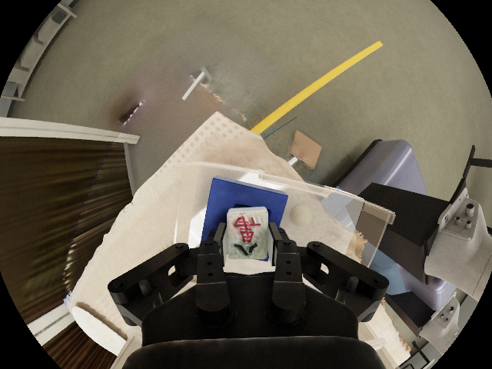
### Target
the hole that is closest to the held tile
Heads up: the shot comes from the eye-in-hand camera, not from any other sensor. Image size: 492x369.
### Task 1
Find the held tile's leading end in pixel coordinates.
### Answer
(247, 229)
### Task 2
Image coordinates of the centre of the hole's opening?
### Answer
(247, 228)
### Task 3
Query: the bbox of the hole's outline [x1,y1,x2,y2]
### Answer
[224, 201, 271, 252]
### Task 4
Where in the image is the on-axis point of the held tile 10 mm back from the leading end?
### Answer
(247, 232)
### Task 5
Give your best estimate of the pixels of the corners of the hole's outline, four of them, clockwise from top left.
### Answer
(234, 201), (271, 210), (259, 252), (224, 245)
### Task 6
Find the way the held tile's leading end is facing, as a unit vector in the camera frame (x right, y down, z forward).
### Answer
[0.00, -0.09, 1.00]
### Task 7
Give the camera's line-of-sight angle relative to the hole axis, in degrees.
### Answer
22
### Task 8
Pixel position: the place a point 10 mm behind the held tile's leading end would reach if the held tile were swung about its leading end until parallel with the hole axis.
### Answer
(247, 233)
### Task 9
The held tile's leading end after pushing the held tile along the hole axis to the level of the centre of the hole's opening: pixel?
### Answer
(247, 228)
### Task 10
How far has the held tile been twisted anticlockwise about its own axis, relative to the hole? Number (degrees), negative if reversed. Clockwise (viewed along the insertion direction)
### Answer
14
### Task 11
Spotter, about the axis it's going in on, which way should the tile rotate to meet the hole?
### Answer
Clockwise
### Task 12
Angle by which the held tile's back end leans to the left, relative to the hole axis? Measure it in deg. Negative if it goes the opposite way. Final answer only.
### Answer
0
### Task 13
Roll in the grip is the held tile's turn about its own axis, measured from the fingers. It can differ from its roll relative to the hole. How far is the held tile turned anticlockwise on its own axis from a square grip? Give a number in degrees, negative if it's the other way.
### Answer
0
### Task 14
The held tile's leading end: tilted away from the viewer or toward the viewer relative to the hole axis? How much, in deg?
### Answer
3° away
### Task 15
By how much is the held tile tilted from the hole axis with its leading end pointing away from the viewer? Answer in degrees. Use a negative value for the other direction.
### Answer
3
